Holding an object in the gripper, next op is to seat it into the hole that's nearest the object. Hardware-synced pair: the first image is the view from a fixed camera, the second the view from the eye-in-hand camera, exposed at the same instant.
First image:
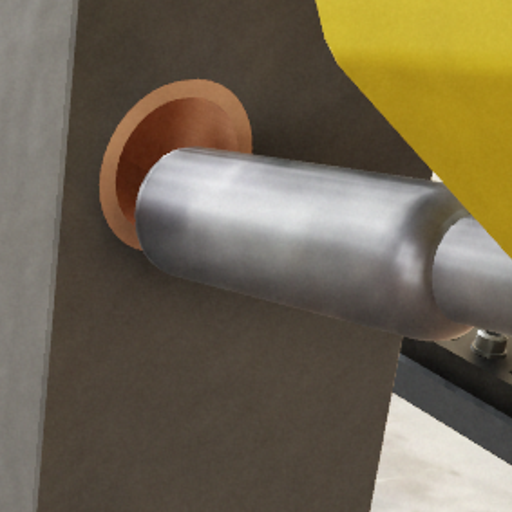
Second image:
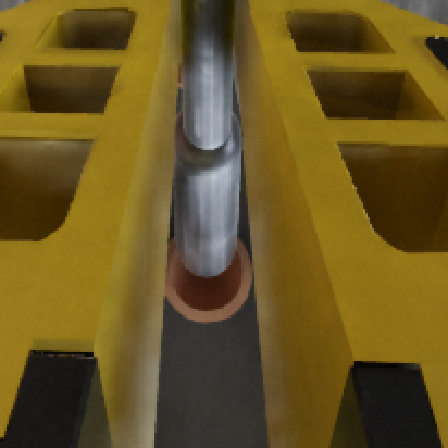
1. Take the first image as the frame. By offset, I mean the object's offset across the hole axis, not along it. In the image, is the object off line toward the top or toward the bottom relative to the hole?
Toward the bottom
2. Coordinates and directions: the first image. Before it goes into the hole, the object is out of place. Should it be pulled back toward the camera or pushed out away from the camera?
Pulled back
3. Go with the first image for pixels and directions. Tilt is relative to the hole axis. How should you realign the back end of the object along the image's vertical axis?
Tilt it down
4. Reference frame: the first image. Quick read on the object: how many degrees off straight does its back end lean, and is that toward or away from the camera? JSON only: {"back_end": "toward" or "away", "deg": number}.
{"back_end": "toward", "deg": 5}
